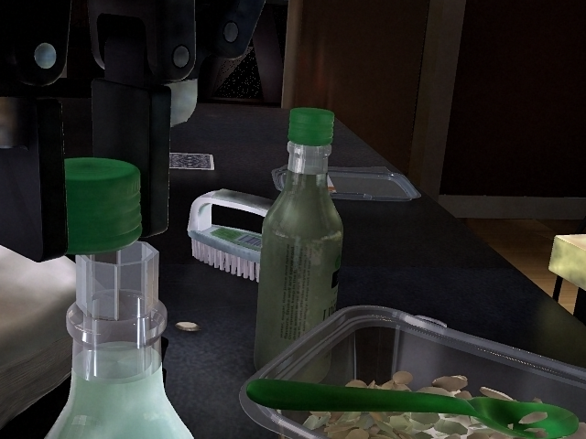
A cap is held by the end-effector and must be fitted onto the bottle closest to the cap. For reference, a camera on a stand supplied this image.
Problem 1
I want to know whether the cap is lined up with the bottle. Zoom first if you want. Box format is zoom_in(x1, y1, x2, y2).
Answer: zoom_in(0, 80, 260, 340)
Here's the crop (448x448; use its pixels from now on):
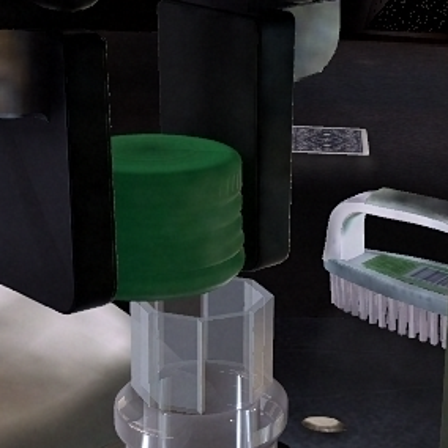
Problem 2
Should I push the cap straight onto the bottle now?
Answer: No. Move the cap 6.9 mm right and 1.8 mm away from the camera. Then push it straight on.
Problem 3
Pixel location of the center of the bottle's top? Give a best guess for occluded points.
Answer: [202, 296]
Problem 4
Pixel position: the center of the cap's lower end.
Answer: [152, 274]
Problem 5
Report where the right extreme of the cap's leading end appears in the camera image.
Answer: [243, 272]
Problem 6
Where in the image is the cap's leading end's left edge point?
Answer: [59, 276]
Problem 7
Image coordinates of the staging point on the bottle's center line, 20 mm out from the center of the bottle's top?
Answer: [202, 163]
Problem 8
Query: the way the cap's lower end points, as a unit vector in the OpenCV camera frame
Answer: [-0.06, 0.95, 0.30]
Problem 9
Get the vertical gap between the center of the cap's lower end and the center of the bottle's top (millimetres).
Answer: 4.1
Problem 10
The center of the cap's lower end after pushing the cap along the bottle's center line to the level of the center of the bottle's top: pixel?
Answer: [153, 301]
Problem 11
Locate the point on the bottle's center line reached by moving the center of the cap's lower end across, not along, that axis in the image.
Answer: [202, 269]
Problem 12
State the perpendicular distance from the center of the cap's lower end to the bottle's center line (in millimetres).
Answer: 7.1
